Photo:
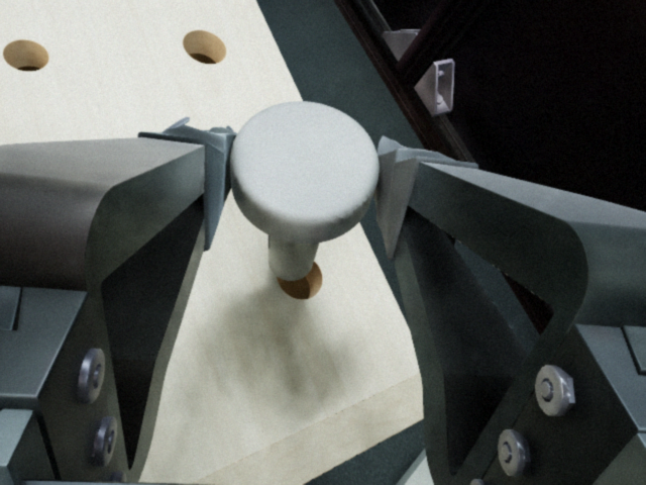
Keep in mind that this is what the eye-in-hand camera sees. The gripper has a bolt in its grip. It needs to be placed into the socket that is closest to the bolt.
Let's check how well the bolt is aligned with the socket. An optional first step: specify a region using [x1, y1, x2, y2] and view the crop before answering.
[200, 140, 390, 330]
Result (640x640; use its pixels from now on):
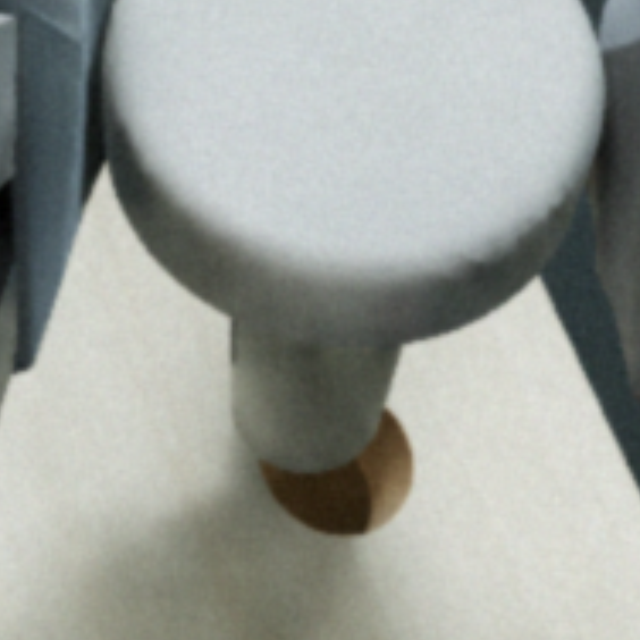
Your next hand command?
Swing the bolt's back end 14 degrees right, pivoting on its lower end. Move the bolt 4 mm right and 4 mm down in the image. Then guide it straight in.
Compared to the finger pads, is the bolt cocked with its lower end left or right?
Right
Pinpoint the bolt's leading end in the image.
(305, 404)
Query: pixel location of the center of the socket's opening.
(337, 457)
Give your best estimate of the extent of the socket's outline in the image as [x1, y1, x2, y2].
[259, 381, 412, 535]
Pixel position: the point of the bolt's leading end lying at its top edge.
(307, 337)
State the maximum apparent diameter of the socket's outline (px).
162
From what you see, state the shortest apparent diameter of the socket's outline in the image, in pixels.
143
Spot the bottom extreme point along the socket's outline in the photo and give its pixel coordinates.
(336, 535)
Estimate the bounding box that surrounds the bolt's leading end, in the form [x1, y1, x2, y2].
[229, 337, 381, 474]
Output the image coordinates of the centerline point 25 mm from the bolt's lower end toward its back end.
(326, 275)
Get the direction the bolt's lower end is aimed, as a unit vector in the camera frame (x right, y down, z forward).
[-0.12, 0.46, 0.88]
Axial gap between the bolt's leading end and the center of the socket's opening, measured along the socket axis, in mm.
2 mm
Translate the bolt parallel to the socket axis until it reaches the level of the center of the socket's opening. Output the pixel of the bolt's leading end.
(298, 413)
